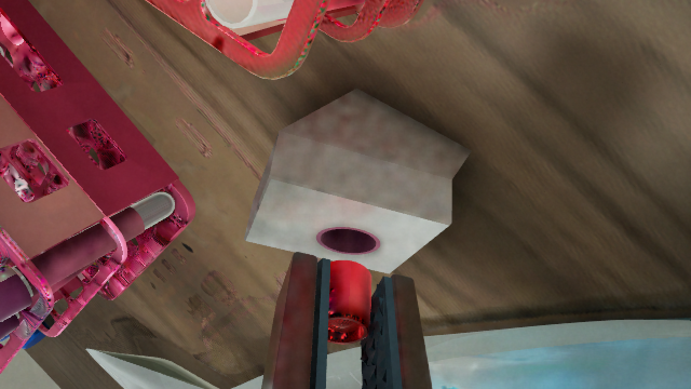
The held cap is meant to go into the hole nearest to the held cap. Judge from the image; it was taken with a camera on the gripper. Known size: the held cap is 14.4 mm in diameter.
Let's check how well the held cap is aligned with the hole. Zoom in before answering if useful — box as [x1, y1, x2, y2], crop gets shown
[250, 179, 460, 389]
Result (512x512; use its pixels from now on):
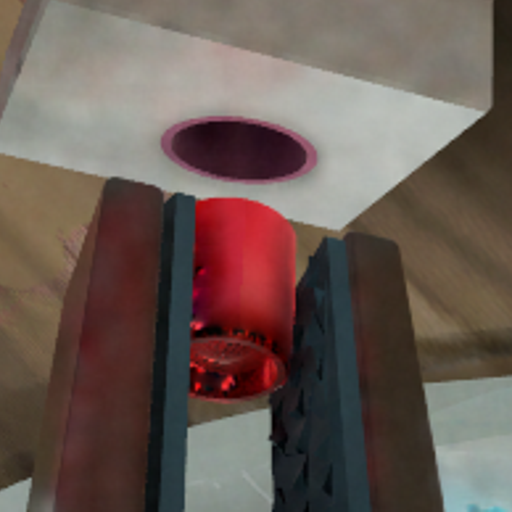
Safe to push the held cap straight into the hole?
No. Tilt the held cap's back end 3° left and 15° away from the camera, pivoting on its leading end. Move the held cap 7.4 mm away from the camera. Then push it straight in.
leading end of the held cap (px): (229, 235)
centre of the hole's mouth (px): (238, 151)
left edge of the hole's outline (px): (170, 143)
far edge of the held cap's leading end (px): (226, 273)
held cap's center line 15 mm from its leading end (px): (222, 359)
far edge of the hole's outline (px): (235, 178)
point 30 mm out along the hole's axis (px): (209, 405)
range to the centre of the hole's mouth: 14.8 cm
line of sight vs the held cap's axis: 55°
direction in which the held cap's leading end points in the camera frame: [0.05, -0.71, 0.70]
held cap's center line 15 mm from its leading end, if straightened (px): (213, 373)
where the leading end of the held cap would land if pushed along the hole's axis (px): (242, 125)
